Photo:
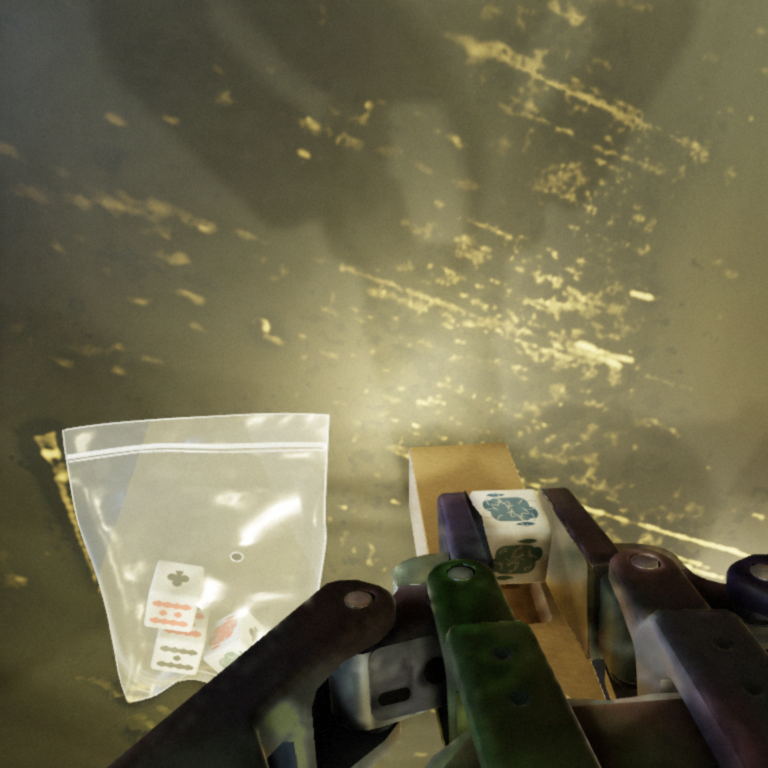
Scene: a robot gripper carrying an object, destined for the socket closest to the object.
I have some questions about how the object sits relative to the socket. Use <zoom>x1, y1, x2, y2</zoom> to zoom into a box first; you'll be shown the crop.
<zoom>400, 470, 620, 690</zoom>
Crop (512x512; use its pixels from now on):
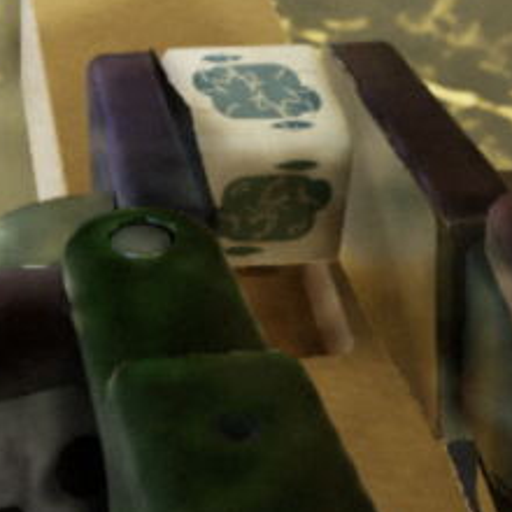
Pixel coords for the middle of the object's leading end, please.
[243, 214]
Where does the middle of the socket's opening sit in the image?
[234, 284]
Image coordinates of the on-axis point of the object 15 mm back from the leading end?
[258, 97]
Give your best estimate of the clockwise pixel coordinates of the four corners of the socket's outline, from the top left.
[121, 220], [307, 209], [358, 354], [153, 367]
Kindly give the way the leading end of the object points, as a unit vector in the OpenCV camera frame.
[-0.02, 0.88, 0.47]
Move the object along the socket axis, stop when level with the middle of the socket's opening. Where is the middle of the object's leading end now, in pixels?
[238, 270]
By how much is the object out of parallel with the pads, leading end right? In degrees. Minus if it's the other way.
-3
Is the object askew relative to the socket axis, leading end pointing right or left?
left
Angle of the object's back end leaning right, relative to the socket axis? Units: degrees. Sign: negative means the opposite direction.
2
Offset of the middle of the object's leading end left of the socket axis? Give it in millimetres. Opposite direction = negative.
0
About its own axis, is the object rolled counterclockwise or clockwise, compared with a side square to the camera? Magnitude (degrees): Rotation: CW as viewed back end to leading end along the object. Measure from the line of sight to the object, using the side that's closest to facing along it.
counterclockwise, 18 degrees
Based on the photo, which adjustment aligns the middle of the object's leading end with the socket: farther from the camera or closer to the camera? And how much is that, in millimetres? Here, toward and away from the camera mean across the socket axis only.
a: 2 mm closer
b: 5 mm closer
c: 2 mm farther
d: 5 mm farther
a
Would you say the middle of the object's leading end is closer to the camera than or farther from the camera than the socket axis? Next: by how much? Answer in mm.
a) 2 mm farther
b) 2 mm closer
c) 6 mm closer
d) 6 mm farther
a
